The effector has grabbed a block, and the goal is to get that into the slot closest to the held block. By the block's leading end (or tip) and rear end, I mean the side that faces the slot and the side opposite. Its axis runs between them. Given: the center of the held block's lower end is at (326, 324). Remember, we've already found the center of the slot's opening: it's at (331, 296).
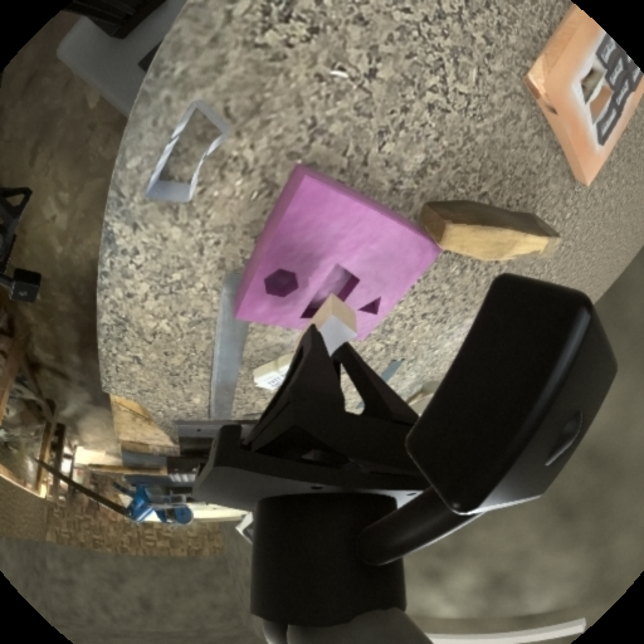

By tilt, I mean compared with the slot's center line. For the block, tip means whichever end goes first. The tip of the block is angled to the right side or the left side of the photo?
It is angled to the right side.
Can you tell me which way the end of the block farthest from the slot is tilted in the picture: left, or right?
Left
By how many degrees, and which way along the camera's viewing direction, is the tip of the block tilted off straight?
8° away from the camera
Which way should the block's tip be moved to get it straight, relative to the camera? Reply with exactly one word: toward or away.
toward
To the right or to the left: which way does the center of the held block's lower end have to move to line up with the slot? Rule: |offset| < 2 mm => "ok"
Right
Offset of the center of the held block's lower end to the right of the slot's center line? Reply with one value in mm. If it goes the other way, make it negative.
-10
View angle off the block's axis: 46 deg
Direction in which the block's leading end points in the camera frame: [0.02, -0.71, 0.70]
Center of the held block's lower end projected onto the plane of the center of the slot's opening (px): (317, 300)
